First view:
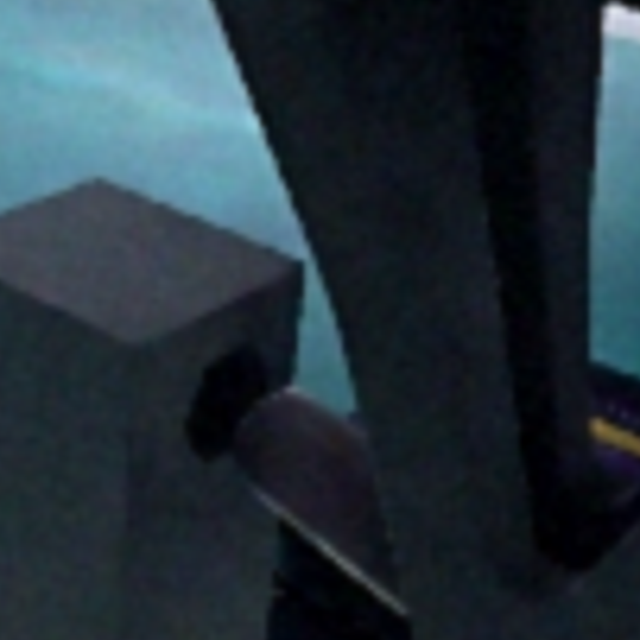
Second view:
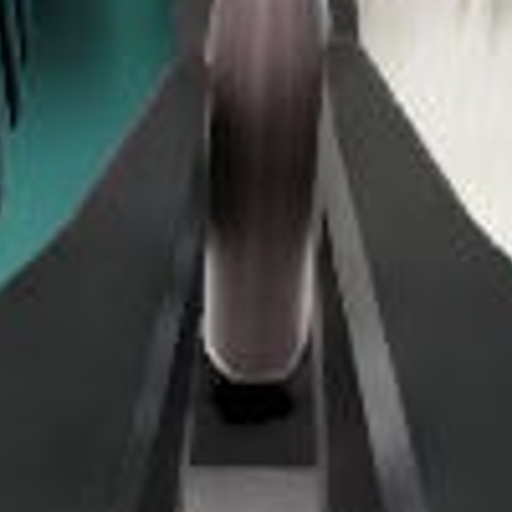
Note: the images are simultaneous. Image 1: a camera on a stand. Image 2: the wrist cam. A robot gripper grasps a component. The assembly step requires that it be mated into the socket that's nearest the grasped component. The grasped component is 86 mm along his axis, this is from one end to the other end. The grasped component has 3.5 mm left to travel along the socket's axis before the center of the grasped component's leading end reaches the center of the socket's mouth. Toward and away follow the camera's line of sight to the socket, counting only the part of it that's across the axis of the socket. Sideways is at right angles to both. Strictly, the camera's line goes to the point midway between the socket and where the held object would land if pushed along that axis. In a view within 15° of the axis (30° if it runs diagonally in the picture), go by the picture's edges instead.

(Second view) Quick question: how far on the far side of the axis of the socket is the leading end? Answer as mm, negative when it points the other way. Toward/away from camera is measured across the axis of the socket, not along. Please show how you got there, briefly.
The second view: leading end at x=254, y=357, socket at x=253, y=377
The first view: leading end at x=256, y=422, socket at x=226, y=403
Let g be the gap along the axis, d the offset away from the second view's camera, and s the offset to the right in the second view
s ≈ 0.0 mm
In the second view it looks 2.1 mm out along the axis: 0.47 g + 0.88 d = 2.1
In the first view it looks 3.1 mm out along the axis: 0.86 g + 0.29 d - 0.43 s = 3.1
Solving: g = 3.4 mm, d = 0.6 mm
=> 0.6

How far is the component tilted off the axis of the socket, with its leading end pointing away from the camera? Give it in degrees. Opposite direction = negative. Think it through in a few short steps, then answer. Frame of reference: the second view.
Leading end at x=254, y=357
30 mm back along its center line: x=265, y=127
If it were straight, that would be at x=265, y=184
The difference has a component of 62.5 px away from the camera
At about 9.09 px/mm, that's 62.5 / 9.09 = 6.9 mm
Its rear end leans asin(6.9 / 30) = 13° that way, so its leading end points toward the camera
=> -13

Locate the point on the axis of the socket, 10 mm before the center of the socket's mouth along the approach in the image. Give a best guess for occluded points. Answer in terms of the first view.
x=317, y=448

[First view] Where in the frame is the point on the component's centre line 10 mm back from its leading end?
x=343, y=491

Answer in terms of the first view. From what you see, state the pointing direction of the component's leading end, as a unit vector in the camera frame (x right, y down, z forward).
[-0.68, -0.51, 0.52]

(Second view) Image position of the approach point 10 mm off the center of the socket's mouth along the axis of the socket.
x=255, y=329

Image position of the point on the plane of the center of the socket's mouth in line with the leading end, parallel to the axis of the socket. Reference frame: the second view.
x=253, y=373

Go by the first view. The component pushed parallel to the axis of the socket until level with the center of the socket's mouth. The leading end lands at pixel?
x=226, y=407
